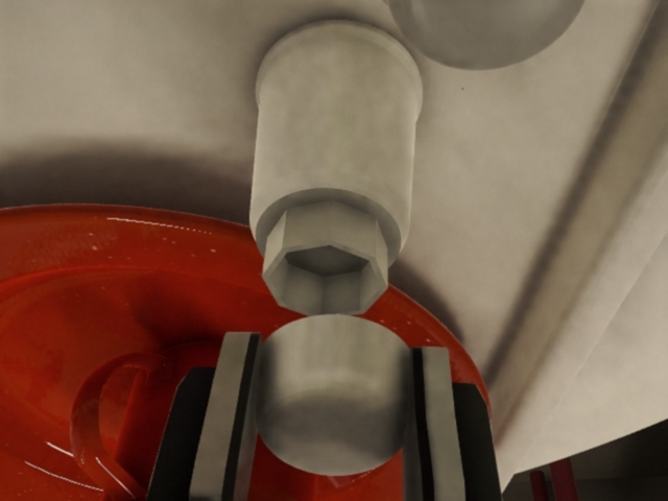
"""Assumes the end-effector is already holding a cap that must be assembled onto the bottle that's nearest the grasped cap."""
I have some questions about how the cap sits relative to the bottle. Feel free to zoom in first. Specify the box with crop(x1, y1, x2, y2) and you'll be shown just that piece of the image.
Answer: crop(230, 201, 530, 501)
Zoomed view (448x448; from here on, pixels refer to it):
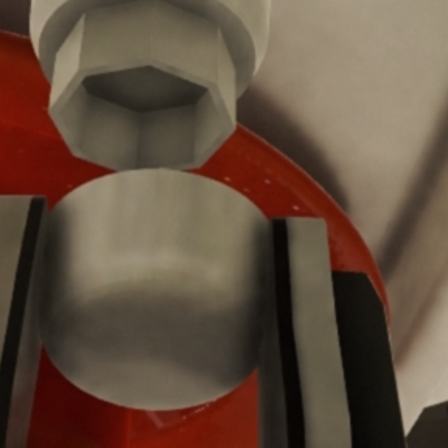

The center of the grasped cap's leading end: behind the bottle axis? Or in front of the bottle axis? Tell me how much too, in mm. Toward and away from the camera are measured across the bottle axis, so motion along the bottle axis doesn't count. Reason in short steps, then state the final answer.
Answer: Leading end at (158, 255), bottle at (142, 121)
Gap along the axis ≈ 17.8 mm
Pushed straight on, it lands at (163, 150)
Its miss has a component of 27.7 px away from the viewer
Scale that way ≈ 4.4 px/mm
Offset = 27.7 / 4.4 = 6.3 mm
Final answer: 6.3 mm behind

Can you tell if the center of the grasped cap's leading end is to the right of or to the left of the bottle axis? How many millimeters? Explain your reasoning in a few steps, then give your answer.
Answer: Leading end at (158, 255), bottle at (142, 121)
Gap along the axis ≈ 17.8 mm
Pushed straight on, it lands at (163, 150)
Its miss has a component of 23.5 px to the right
Scale that way ≈ 7.0 px/mm
Offset = 23.5 / 7.0 = 3.4 mm
Final answer: 3.4 mm right

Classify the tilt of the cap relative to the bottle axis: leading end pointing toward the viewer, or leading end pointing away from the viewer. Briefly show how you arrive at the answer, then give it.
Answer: If it were straight, the cap would be seen about 57° from end-on
It's seen about 49° from end-on
Its rear end leans 57 - 49 = 8° toward the viewer, so its leading end points away from the viewer
Final answer: away

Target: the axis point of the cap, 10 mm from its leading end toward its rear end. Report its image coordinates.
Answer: (154, 315)

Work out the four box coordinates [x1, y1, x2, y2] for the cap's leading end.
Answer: [39, 169, 278, 330]

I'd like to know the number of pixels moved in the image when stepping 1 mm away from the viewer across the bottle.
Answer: 4.5

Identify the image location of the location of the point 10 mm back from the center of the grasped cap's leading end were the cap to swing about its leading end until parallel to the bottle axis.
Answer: (154, 322)
